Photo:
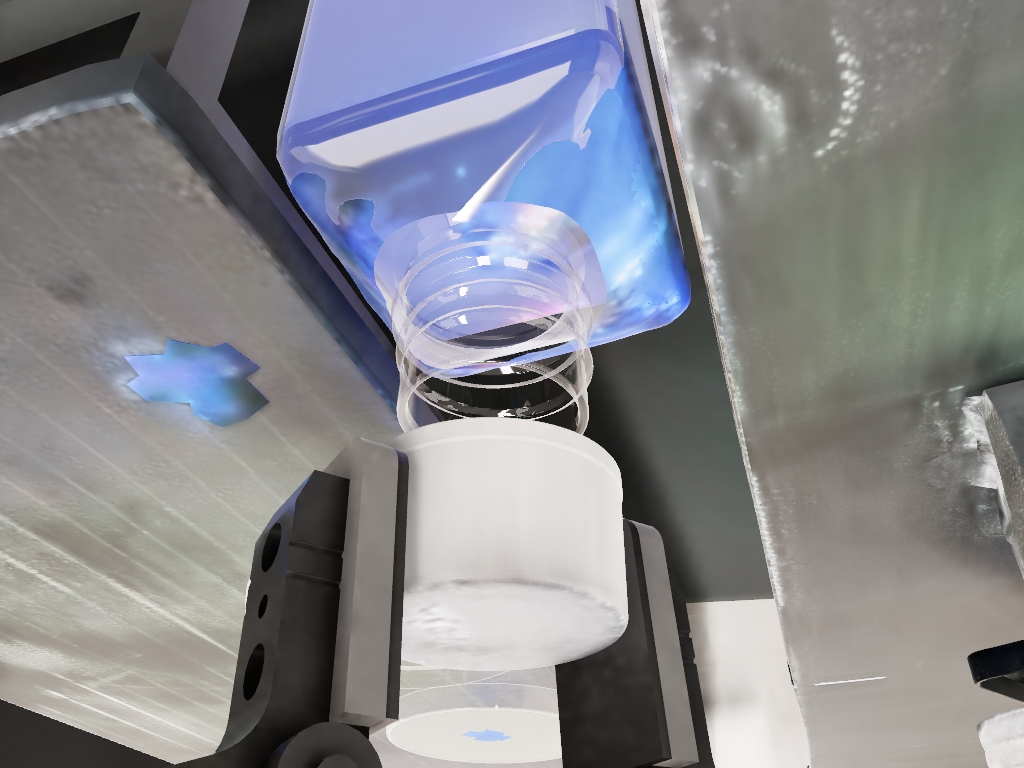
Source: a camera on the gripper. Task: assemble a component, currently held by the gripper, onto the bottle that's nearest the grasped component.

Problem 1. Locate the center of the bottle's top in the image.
(492, 421)
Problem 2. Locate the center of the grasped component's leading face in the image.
(491, 485)
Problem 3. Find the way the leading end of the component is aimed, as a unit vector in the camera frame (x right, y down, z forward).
[-0.01, -0.82, 0.57]
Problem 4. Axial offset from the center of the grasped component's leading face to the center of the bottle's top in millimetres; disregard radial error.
16.4 mm
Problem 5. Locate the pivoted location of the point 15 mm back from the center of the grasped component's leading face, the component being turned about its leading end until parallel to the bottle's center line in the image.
(490, 574)
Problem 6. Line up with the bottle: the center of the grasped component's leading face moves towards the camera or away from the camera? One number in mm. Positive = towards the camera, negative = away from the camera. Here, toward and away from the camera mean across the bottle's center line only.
-5.9
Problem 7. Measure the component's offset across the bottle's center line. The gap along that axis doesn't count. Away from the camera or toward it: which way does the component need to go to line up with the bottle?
away
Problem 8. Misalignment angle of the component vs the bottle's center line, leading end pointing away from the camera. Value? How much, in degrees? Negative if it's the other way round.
-2
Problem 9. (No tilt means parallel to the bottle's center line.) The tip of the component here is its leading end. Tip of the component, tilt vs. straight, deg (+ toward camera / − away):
2°
